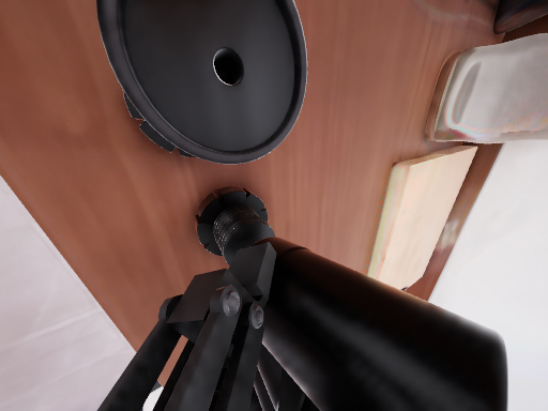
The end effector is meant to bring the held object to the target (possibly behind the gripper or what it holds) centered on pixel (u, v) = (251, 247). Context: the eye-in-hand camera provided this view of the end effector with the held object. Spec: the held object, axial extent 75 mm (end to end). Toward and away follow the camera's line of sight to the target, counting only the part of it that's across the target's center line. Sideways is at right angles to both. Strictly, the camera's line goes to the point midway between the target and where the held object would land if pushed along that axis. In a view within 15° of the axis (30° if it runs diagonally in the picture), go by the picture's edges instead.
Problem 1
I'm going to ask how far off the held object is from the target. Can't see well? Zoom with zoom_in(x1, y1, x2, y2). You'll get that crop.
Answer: zoom_in(160, 81, 490, 411)
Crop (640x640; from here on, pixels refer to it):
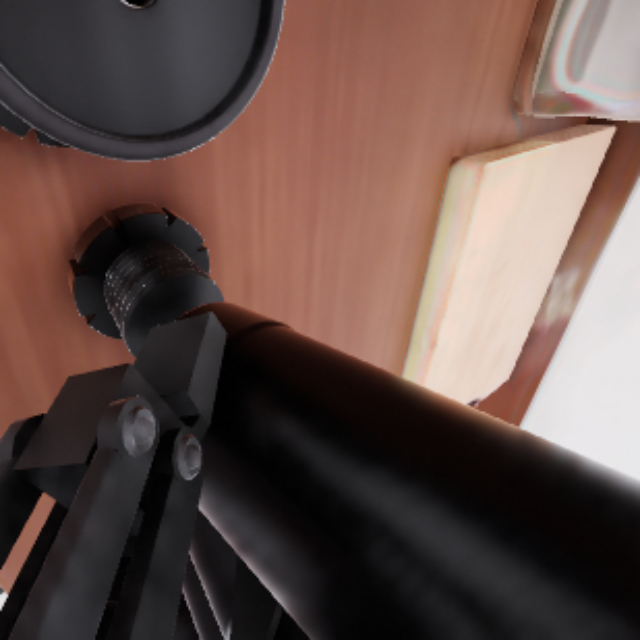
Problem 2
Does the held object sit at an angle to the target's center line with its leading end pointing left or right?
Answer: Left
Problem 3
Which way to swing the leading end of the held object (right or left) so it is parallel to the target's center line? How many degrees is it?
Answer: Right, 15 degrees
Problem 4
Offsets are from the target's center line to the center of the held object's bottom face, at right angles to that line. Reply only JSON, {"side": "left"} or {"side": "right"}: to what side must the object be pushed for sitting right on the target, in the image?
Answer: {"side": "right"}
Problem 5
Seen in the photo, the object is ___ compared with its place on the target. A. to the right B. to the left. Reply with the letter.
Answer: B
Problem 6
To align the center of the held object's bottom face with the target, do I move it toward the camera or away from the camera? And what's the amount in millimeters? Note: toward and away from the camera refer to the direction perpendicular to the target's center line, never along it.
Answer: Toward, 0.4 mm
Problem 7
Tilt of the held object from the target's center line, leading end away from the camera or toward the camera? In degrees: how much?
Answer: Away, 6 degrees
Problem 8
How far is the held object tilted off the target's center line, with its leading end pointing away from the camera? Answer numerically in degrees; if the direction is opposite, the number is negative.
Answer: 6
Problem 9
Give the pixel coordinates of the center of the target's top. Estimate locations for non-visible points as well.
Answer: x=178, y=322
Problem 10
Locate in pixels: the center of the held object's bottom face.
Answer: x=205, y=378
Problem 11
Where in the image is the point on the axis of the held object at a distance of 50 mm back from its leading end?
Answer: x=393, y=512
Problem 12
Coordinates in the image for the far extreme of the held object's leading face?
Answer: x=237, y=420
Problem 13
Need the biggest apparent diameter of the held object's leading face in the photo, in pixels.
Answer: 171 px
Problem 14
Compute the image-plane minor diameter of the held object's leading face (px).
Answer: 112 px
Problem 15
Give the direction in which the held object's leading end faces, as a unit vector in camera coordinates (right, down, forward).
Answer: [-0.64, -0.12, 0.76]
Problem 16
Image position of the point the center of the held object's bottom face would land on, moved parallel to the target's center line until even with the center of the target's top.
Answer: x=171, y=328
